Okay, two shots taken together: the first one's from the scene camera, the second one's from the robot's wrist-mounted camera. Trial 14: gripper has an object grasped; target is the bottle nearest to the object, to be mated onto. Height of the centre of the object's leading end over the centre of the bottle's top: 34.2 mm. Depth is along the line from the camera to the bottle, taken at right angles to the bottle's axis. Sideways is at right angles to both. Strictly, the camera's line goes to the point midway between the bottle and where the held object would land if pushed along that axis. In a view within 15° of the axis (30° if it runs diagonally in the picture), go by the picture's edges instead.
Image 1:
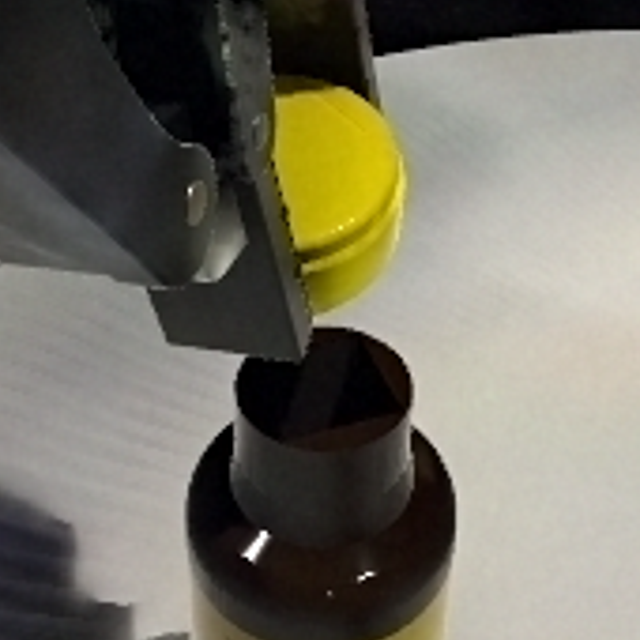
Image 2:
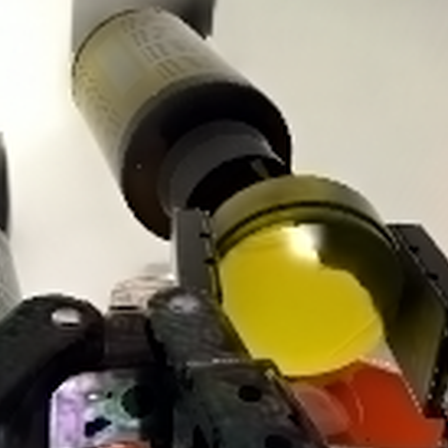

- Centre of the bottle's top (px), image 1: (324, 383)
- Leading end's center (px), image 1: (277, 219)
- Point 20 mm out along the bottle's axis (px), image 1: (326, 287)
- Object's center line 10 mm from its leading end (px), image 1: (274, 175)
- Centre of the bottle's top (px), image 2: (242, 211)
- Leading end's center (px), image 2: (290, 259)
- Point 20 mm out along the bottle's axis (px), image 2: (274, 253)
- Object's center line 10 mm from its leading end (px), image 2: (298, 287)
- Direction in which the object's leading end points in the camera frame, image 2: [0.04, -0.51, 0.86]
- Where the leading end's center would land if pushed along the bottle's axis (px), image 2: (232, 185)
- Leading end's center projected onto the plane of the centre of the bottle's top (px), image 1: (276, 388)

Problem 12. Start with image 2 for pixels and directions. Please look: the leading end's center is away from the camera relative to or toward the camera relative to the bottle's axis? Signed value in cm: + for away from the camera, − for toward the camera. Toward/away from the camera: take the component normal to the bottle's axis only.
-0.81

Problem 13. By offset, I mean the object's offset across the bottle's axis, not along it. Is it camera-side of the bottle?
Yes.

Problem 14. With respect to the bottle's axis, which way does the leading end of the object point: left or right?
Right

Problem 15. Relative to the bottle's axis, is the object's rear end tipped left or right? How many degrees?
13° left

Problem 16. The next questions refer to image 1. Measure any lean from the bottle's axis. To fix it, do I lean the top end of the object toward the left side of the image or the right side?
Right side
